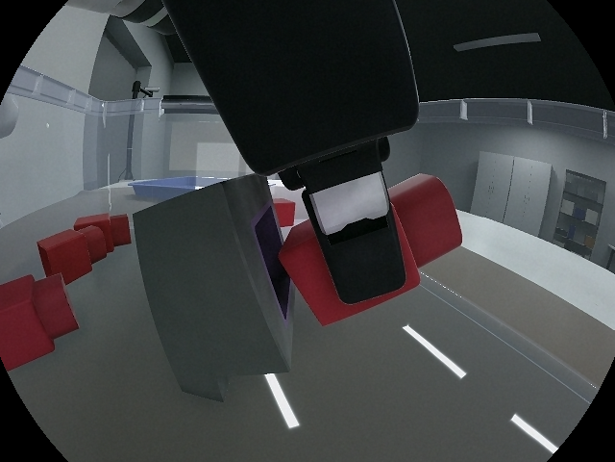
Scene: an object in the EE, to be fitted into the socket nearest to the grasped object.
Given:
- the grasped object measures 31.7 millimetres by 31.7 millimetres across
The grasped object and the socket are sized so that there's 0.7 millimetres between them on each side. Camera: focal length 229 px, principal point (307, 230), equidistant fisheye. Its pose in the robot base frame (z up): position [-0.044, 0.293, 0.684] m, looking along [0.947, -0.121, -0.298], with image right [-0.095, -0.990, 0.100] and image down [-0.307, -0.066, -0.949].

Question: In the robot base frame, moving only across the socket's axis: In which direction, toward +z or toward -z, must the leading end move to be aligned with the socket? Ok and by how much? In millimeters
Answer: +z, 10 mm
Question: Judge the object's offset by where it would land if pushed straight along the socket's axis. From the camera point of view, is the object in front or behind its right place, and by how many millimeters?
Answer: Behind, 7 mm
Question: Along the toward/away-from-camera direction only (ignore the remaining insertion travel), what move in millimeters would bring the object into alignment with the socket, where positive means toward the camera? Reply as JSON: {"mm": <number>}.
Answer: {"mm": 7}
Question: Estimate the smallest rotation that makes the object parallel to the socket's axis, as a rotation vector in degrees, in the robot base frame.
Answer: [16, 0, 4]
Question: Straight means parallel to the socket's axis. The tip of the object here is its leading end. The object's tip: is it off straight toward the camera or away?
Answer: Away, by 11°.
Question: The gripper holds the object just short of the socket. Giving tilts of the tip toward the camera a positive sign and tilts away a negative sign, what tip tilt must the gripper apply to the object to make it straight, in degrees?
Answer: +11°
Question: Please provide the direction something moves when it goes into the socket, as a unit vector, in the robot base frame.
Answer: [0.08, 0.94, -0.32]
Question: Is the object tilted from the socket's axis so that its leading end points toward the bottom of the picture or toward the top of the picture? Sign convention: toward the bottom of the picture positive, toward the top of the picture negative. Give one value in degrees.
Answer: 12
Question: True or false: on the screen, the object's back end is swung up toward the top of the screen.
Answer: True
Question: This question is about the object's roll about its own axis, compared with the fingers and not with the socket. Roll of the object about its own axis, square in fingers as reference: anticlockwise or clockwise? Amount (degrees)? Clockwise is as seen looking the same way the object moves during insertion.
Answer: clockwise, 2°
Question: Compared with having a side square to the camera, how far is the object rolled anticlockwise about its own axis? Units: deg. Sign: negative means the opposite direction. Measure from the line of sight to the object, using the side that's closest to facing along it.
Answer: 23
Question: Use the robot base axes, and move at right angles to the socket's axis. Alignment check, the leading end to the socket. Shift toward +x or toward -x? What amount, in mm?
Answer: -x, 3 mm
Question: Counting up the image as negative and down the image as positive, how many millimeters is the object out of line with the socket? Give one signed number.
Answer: +8 mm
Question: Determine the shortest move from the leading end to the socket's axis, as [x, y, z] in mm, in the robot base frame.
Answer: [-3.0, 3.6, 9.9]
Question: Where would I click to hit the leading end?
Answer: (305, 273)
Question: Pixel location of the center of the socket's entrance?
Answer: (276, 257)
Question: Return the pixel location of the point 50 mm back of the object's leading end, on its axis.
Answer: (423, 216)
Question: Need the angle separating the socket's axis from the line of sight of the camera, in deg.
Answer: 78°
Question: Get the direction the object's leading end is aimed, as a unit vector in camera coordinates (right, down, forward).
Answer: [-0.88, 0.44, 0.21]
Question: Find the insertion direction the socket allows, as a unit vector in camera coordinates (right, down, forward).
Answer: [-0.97, 0.22, 0.06]
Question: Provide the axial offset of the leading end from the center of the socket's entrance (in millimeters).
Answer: 8 mm
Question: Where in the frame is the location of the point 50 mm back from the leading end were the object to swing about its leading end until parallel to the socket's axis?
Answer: (424, 244)
